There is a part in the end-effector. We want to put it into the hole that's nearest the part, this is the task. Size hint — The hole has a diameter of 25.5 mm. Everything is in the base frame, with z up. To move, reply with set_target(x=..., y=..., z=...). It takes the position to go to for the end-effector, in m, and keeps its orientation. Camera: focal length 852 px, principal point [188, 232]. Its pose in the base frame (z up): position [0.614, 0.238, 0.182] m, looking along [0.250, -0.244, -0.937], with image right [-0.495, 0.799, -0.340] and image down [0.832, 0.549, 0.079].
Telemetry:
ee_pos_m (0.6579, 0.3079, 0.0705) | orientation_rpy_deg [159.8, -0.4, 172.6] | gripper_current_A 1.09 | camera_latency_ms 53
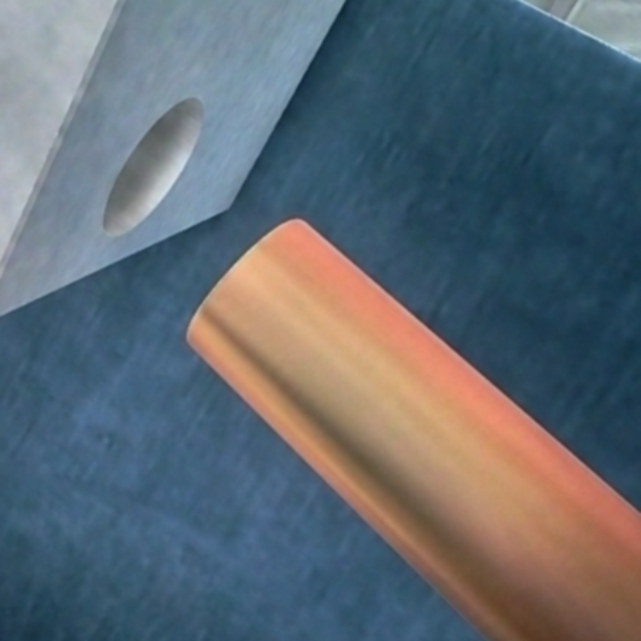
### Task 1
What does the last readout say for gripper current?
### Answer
1.09 A
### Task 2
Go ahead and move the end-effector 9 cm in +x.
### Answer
set_target(x=0.7479, y=0.3079, z=0.0705)
